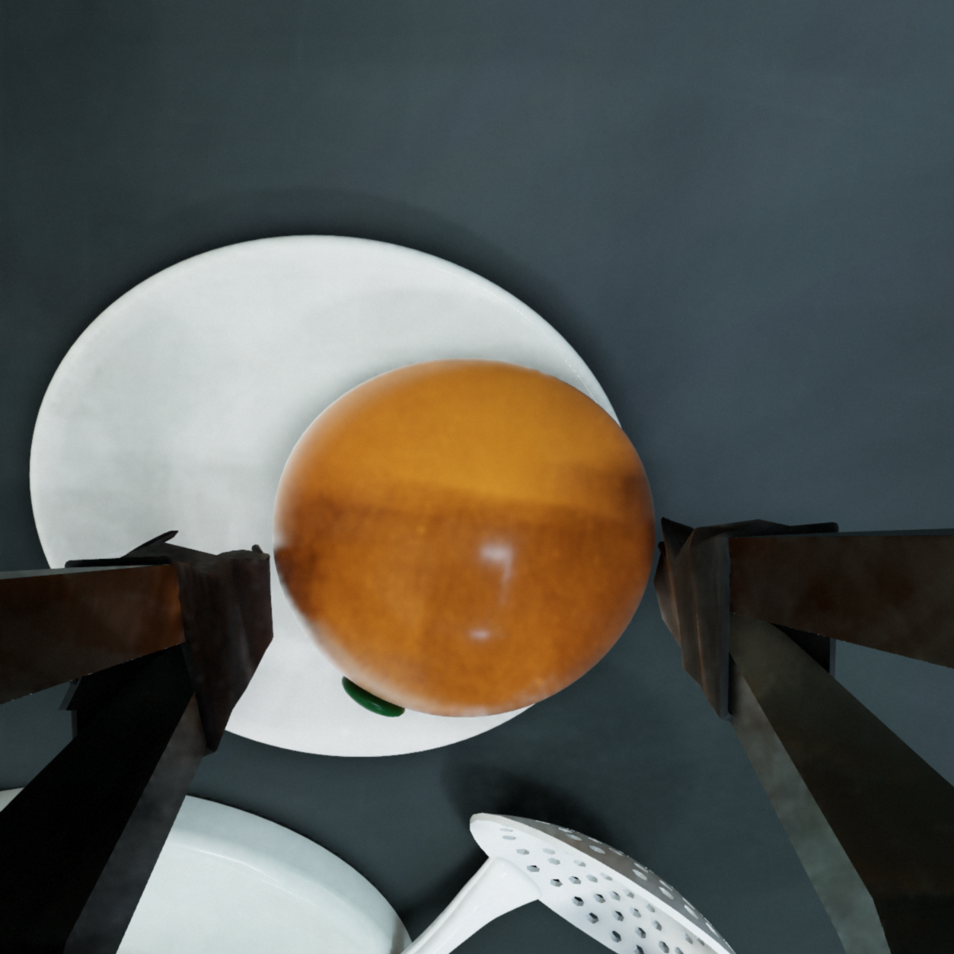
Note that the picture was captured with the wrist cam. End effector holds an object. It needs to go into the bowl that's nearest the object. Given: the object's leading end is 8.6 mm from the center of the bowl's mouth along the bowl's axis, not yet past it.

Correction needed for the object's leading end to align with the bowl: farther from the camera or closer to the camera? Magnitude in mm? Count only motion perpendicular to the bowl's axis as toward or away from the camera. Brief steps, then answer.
Leading end at [465, 532], bowl at [338, 536]
Gap along the axis ≈ 8.6 mm
Pushed straight in, it lands at [465, 503]
Its miss has a component of 50.2 px closer to the camera
Scale that way ≈ 5.13 px/mm
Offset = 50.2 / 5.13 = 9.8 mm
So: farther, 9.8 mm

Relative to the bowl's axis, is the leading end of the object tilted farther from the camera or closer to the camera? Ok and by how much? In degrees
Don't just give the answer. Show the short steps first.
If it were straight, the object would be seen about 33° from end-on
It's seen about 33° from end-on
Its back end leans 33 - 33 = 0°
So: 0°

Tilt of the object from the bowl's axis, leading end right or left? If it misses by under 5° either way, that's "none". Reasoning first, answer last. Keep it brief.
Leading end at [465, 532]
20 mm back along its center line: [465, 613]
If it were straight, that would be at [463, 614]
The difference has a component of 2.7 px right
At about 7.47 px/mm, that's 2.7 / 7.47 = 0.4 mm
Its back end leans asin(0.4 / 20) = 1° that way, so its leading end points left
So: none

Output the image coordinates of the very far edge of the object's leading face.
[437, 674]

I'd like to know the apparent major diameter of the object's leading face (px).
377 px

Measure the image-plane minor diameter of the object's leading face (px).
318 px

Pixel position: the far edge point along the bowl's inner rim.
[317, 731]

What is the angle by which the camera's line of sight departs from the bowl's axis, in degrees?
35°

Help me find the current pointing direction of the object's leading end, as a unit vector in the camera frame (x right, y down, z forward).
[-0.03, -0.48, 0.88]
